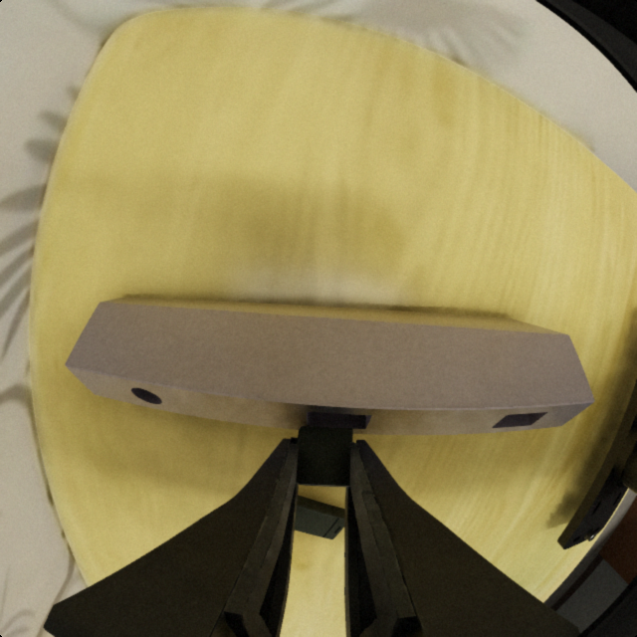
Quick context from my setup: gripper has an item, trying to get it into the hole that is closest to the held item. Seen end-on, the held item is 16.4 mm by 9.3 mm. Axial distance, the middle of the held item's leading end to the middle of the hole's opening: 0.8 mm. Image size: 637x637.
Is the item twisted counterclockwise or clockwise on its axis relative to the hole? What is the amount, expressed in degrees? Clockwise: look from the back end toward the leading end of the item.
1° counterclockwise

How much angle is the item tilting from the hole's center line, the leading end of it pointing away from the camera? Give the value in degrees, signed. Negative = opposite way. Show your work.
If it were straight, the item would be seen about 70° from end-on
It's seen about 76° from end-on
Its back end leans 76 - 70 = 6° away from the camera, so its leading end points towards the camera
Answer: -6

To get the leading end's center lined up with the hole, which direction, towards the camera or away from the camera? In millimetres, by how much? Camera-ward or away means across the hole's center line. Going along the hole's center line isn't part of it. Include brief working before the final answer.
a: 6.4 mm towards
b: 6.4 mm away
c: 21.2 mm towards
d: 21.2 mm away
Leading end at (325, 430), hole at (337, 421)
Gap along the axis ≈ 0.8 mm
Pushed straight in, it lands at (325, 427)
Its miss has a component of 7.4 px away from the camera
Scale that way ≈ 1.16 px/mm
Offset = 7.4 / 1.16 = 6.4 mm
Answer: a
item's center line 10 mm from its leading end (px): (323, 461)
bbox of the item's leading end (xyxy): [298, 424, 352, 434]
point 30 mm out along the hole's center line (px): (332, 523)
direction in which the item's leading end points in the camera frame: [0.06, -0.82, 0.57]
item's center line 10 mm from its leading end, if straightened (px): (323, 460)
